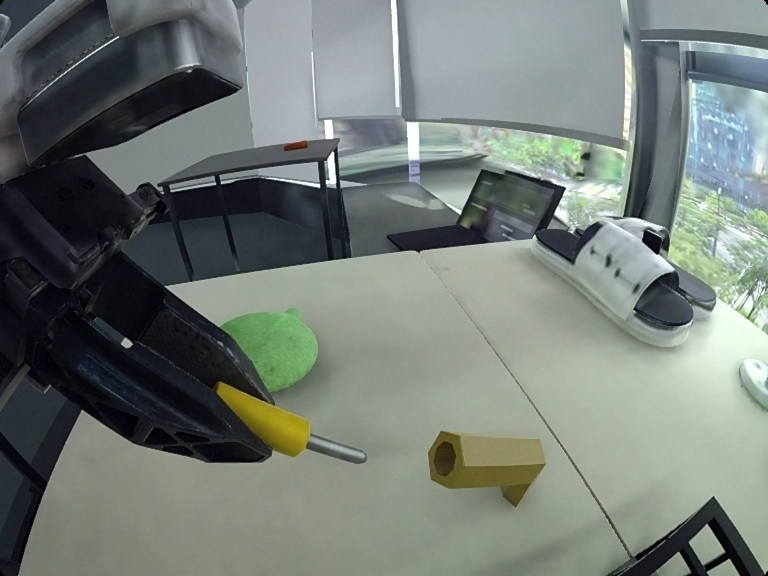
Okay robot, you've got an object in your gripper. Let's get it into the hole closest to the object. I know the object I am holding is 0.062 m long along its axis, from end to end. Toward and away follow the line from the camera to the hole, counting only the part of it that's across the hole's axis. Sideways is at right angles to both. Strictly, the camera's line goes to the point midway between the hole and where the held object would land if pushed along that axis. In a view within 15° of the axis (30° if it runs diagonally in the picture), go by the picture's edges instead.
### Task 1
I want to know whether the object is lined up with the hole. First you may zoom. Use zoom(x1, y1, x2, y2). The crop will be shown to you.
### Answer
zoom(220, 276, 520, 576)
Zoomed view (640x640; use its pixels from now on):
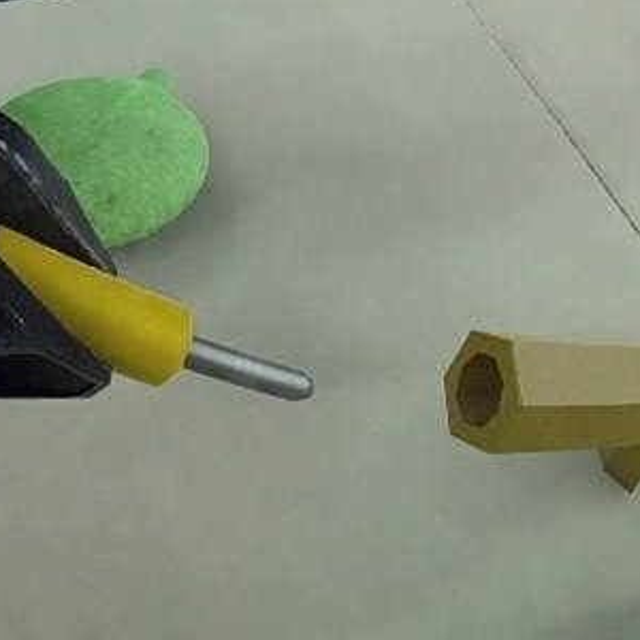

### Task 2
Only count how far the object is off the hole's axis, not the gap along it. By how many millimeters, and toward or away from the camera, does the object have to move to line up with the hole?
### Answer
4 mm toward the camera.

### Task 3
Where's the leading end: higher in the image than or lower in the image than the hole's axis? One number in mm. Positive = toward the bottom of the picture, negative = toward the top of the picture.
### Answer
+3

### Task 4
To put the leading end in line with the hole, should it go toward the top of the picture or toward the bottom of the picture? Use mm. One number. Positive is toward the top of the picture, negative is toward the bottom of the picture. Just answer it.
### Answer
+3

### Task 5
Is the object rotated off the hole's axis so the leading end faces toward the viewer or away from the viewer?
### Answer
away

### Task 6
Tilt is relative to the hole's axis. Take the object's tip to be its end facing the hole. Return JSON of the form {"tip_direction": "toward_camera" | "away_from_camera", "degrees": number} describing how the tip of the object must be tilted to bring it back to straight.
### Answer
{"tip_direction": "toward_camera", "degrees": 11}

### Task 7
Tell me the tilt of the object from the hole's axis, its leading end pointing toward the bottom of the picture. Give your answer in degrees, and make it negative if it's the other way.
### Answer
+8

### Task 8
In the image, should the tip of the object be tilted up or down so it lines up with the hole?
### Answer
up
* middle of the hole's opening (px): x=478, y=390
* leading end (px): x=309, y=389
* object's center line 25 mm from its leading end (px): x=188, y=351
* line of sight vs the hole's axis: 54 deg
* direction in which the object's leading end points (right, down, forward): [0.76, 0.49, 0.42]
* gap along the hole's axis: 35 mm
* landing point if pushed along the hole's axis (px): x=466, y=402
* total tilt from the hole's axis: 14 deg
